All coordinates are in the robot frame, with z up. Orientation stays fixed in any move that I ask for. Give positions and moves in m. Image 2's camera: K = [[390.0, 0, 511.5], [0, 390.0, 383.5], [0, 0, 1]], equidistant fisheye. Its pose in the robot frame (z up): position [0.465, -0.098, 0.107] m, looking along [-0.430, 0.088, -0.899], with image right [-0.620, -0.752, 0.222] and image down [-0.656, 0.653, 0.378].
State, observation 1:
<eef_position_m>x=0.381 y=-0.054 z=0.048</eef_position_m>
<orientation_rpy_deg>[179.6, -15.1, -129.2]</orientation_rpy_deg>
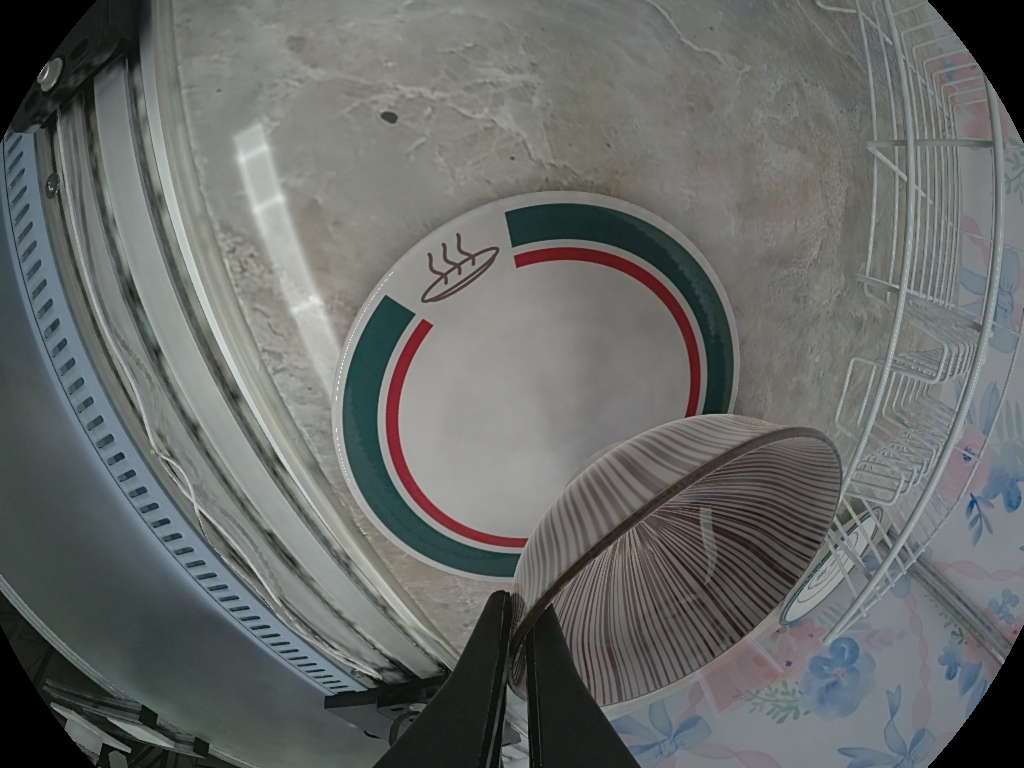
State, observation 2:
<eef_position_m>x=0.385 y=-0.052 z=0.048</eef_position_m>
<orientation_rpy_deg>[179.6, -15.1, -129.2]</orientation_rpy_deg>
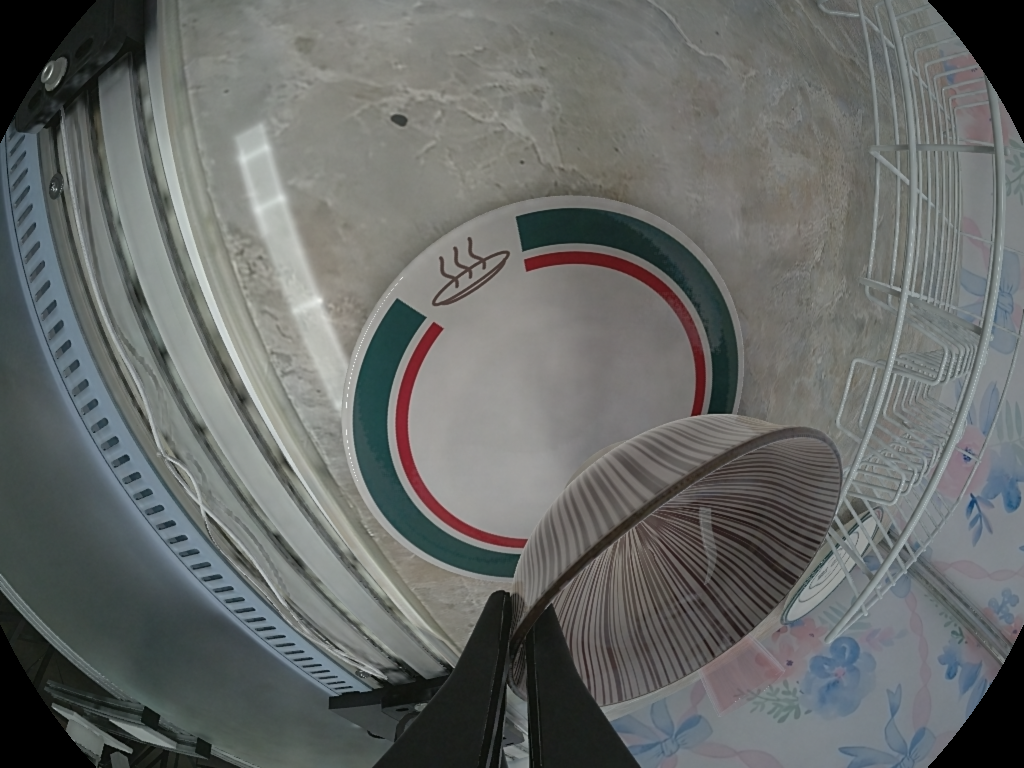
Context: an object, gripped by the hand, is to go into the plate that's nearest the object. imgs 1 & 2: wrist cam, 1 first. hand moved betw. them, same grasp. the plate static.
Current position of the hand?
x=0.385 y=-0.052 z=0.048
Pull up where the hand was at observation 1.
x=0.381 y=-0.054 z=0.048
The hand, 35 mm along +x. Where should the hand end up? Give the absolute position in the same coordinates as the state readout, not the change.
x=0.420 y=-0.052 z=0.048
